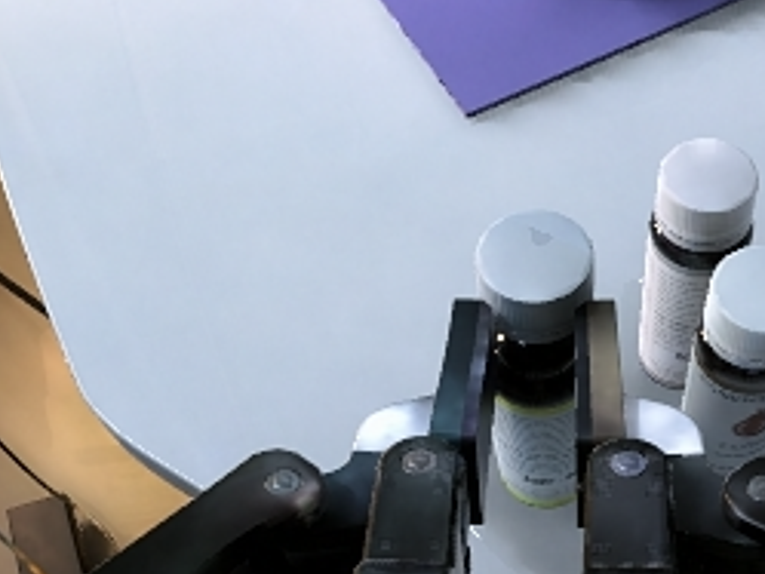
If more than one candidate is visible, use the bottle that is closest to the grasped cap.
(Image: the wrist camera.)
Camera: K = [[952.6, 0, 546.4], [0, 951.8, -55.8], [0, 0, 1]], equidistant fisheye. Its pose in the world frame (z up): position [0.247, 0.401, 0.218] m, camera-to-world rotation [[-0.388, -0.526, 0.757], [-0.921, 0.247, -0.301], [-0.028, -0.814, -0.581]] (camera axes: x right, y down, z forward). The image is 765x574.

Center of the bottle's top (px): [537, 330]
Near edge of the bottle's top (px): [540, 366]
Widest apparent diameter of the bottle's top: 83 px
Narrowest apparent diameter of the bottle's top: 69 px
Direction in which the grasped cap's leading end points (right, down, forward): [0.01, 0.81, 0.58]
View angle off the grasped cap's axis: 33°
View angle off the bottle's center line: 31°
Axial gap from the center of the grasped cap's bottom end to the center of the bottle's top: 9.3 mm
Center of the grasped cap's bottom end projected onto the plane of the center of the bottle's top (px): [537, 321]
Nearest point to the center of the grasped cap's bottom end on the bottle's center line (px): [535, 305]
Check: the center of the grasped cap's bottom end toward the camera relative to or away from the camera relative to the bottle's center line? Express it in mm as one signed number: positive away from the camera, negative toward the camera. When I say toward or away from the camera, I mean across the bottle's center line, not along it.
2.1
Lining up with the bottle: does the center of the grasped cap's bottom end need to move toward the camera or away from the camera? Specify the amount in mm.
Toward, 2.1 mm
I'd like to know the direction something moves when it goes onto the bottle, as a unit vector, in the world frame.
[0.00, 0.00, -1.00]
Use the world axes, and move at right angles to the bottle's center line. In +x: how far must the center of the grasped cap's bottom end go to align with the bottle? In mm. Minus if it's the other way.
-2.0
